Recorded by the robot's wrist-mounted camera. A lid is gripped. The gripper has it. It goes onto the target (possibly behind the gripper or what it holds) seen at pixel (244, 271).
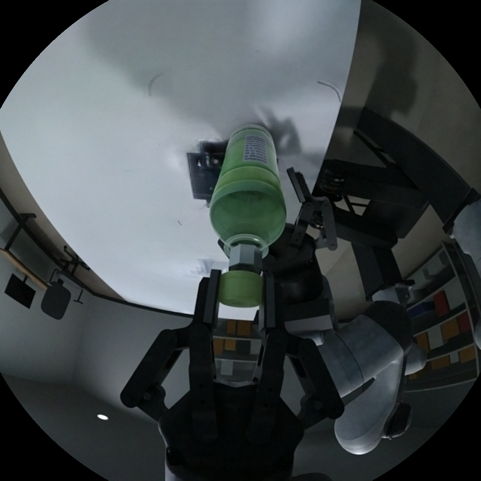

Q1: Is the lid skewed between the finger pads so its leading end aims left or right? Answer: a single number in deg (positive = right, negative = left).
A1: 0
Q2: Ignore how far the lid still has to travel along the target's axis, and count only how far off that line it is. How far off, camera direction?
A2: 6.0 mm too far from the camera.
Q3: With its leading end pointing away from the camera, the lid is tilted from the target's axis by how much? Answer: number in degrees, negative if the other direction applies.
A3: -6
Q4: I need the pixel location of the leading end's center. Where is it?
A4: (241, 278)
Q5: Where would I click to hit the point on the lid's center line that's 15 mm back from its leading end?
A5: (240, 299)
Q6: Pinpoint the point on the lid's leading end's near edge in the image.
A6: (241, 270)
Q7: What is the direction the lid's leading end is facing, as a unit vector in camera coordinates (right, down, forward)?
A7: [0.07, -0.85, 0.53]
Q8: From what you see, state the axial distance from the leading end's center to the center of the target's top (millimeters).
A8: 2.4 mm
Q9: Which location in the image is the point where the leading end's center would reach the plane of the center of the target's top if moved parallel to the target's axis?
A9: (241, 275)
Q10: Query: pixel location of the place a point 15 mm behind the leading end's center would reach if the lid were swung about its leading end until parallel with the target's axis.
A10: (240, 298)
